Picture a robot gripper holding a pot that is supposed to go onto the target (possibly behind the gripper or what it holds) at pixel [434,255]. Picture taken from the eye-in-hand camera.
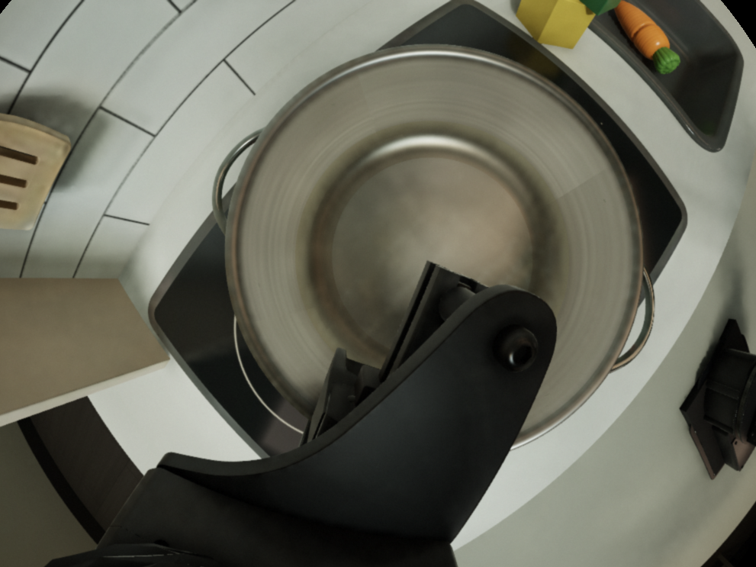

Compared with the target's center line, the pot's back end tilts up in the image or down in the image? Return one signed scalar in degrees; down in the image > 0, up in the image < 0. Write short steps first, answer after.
Leading end at (433, 255)
50 mm back along its center line: (444, 235)
If it were straight, that would be at (450, 239)
The difference has a component of 3.6 px up in the image
At about 3.98 px/mm, that's 3.6 / 3.98 = 0.9 mm
Its back end leans asin(0.9 / 50) = 1° that way, so its leading end points down in the image
So: -1
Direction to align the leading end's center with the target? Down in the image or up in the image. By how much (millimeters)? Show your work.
Leading end at (433, 255), target at (434, 255)
Gap along the axis ≈ 8.1 mm
Pushed straight on, it lands at (432, 256)
Its miss has a component of 1.4 px down in the image
Scale that way ≈ 2.32 px/mm
Offset = 1.4 / 2.32 = 0.6 mm
So: 0.6 mm up
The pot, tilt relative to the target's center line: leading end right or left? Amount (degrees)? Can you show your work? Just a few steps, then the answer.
Leading end at (433, 255)
50 mm back along its center line: (444, 235)
If it were straight, that would be at (450, 239)
The difference has a component of 6.2 px left
At about 3.96 px/mm, that's 6.2 / 3.96 = 1.6 mm
Its back end leans asin(1.6 / 50) = 2° that way, so its leading end points right
So: 2 degrees right
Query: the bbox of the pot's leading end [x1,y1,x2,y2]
[318, 145, 545, 372]
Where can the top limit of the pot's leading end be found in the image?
(430, 144)
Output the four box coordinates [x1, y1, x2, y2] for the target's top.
[150, 1, 684, 537]
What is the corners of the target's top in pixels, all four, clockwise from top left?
(150, 314), (465, 1), (684, 215), (365, 537)
